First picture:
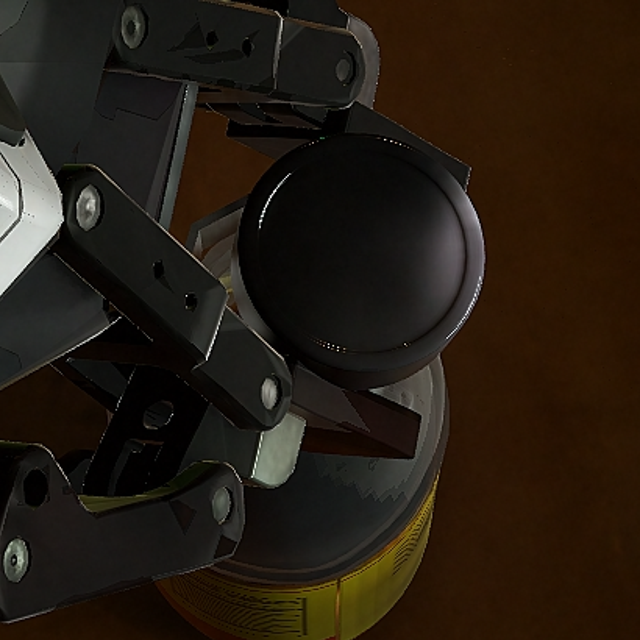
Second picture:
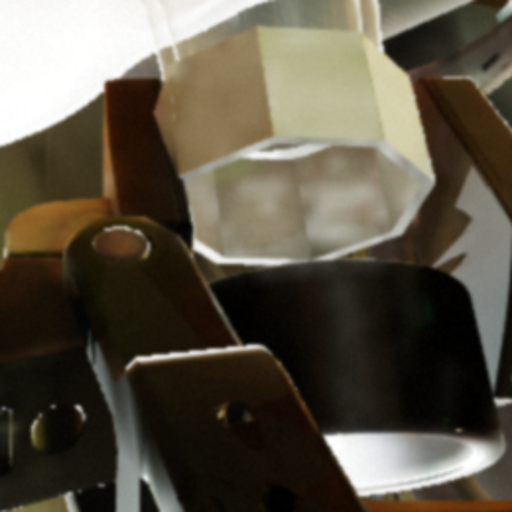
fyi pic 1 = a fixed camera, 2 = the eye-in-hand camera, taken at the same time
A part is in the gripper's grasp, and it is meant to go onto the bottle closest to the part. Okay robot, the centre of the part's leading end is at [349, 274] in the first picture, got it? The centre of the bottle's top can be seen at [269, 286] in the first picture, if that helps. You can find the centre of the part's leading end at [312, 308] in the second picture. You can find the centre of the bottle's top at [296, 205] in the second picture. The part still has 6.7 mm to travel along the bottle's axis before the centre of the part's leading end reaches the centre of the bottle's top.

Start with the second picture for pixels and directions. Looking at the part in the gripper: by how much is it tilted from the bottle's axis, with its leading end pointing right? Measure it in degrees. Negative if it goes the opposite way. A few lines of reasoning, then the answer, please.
Leading end at [312, 308]
10 mm back along its center line: [324, 400]
If it were straight, that would be at [326, 396]
The difference has a component of 2.3 px left
At about 9.31 px/mm, that's 2.3 / 9.31 = 0.2 mm
Its back end leans asin(0.2 / 10) = 1° that way, so its leading end points right
So: +1
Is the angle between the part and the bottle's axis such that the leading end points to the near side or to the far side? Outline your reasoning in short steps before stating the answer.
Leading end at [312, 308]
10 mm back along its center line: [324, 400]
If it were straight, that would be at [326, 396]
The difference has a component of 4.2 px to the far side
At about 3.42 px/mm, that's 4.2 / 3.42 = 1.2 mm
Its back end leans asin(1.2 / 10) = 7° that way, so its leading end points to the near side
So: Near side
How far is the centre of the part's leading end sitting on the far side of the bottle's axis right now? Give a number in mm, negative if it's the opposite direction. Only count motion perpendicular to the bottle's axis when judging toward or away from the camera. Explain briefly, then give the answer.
The second picture: leading end at [312, 308], bottle at [296, 205]
The first picture: leading end at [349, 274], bottle at [269, 286]
Let g be the gap along the axis, d the offset away from the second picture's camera, and s the offset to the right in the second picture
s ≈ -0.1 mm
In the second picture it looks 11.4 mm out along the axis: 0.88 g + 0.47 d = 11.4
In the first picture it looks 11.8 mm across the axis (right is positive): 1.0 d + 0.06 s = 11.8
Solving: g = 6.6 mm, d = 11.8 mm
So: +11.8
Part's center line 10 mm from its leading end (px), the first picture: [357, 260]
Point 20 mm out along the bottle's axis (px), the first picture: [267, 256]
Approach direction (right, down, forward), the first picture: [0.05, 0.20, 0.98]
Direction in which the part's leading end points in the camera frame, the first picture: [-0.07, 0.17, 0.98]
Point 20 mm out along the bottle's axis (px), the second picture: [326, 386]
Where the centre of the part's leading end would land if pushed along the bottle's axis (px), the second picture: [302, 253]
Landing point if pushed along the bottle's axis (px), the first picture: [349, 284]
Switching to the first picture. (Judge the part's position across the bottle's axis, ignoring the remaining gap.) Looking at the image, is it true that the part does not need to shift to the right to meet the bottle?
Yes
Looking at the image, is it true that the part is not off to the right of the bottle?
No
